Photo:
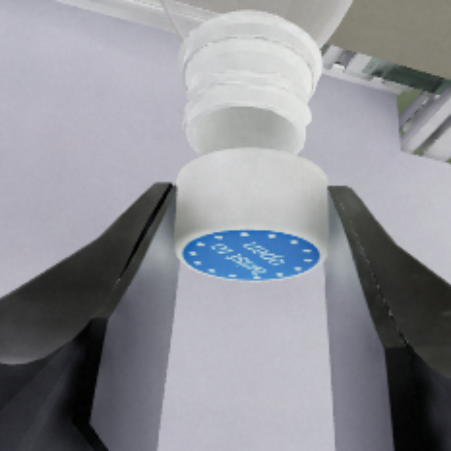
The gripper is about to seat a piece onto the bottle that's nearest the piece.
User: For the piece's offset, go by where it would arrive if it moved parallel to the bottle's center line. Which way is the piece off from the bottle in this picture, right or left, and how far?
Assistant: Right, 2 mm
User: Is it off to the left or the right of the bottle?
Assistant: right
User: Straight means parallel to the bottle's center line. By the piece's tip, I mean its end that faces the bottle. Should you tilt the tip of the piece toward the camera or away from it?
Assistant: away
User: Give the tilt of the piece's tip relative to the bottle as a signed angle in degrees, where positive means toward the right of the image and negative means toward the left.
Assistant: -2°
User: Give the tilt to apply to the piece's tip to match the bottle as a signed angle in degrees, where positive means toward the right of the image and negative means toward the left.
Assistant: +2°
